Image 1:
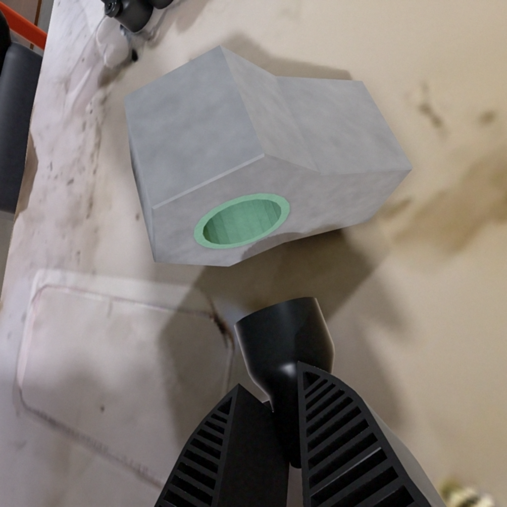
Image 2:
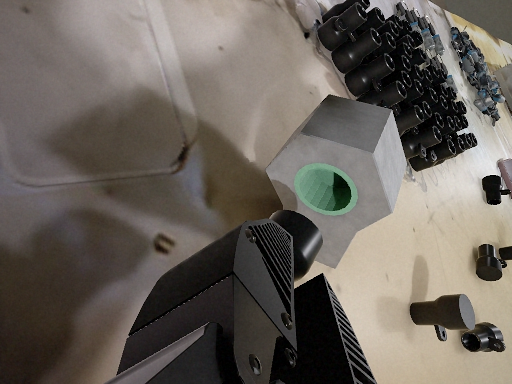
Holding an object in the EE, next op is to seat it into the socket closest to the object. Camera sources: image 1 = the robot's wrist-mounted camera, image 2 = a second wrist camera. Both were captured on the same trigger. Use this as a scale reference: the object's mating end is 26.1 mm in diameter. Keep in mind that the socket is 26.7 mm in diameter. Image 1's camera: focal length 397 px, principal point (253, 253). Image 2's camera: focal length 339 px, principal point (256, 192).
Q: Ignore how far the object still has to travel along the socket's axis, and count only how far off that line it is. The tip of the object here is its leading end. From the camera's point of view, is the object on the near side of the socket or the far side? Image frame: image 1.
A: The far side.

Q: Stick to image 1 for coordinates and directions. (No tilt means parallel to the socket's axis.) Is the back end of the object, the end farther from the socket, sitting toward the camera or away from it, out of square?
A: Away from it

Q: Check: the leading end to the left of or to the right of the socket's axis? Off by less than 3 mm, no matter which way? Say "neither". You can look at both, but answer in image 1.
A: neither

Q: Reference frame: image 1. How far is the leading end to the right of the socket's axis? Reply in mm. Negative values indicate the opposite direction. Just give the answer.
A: 0

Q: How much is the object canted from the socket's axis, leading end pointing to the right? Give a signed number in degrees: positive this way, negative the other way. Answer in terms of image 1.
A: 1

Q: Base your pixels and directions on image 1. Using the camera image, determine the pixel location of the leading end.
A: (275, 313)

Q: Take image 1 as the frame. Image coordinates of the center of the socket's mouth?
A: (242, 223)

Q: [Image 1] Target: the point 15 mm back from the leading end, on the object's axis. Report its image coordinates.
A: (291, 361)

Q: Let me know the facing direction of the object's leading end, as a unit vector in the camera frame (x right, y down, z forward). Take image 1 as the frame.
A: [-0.30, -0.89, 0.33]

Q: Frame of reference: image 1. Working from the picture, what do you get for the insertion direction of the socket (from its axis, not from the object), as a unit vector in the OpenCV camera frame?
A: [-0.31, -0.87, 0.39]

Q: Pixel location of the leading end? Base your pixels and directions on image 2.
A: (295, 232)

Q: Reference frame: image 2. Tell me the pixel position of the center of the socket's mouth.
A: (324, 190)

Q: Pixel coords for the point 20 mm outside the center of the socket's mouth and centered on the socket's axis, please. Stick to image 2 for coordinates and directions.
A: (310, 216)

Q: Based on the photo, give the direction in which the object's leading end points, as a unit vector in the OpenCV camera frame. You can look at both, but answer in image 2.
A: [0.50, -0.59, 0.63]

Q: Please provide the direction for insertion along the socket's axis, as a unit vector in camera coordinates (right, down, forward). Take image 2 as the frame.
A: [0.45, -0.61, 0.65]

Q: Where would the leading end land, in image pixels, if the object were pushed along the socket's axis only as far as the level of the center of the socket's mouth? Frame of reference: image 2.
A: (318, 190)

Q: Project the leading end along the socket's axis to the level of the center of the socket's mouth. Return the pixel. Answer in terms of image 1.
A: (245, 227)
